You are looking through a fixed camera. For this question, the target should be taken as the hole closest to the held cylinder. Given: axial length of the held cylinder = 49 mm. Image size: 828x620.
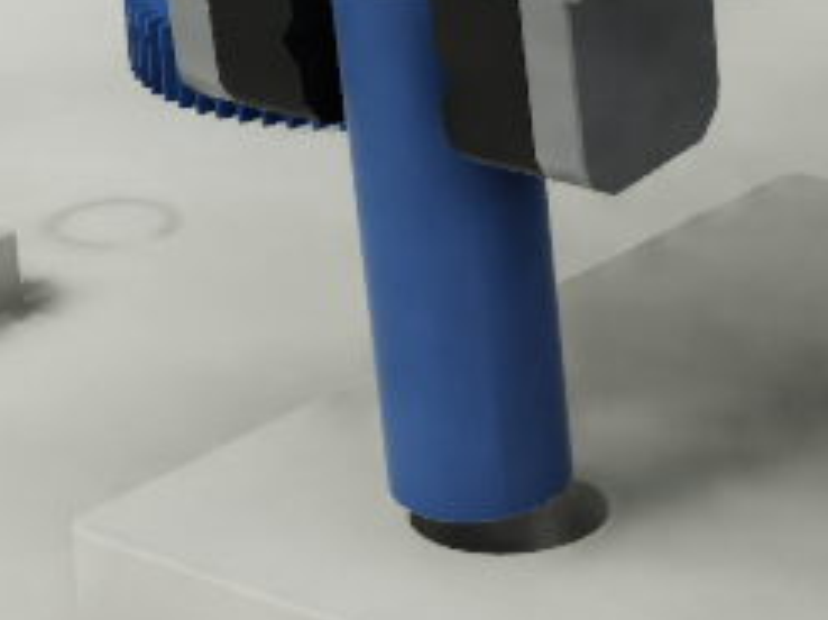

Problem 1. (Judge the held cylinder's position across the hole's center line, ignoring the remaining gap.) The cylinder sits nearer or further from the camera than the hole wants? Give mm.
Nearer, 2 mm.

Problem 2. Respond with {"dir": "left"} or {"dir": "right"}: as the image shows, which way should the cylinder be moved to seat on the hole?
{"dir": "right"}

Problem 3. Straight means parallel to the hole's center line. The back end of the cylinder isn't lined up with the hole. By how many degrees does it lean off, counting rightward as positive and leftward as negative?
-3°

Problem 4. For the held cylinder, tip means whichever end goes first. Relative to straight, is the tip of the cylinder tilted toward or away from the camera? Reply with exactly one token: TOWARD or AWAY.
AWAY

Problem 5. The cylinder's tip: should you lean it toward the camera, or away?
toward

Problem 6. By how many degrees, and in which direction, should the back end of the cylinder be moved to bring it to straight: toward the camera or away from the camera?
4°, away from the camera
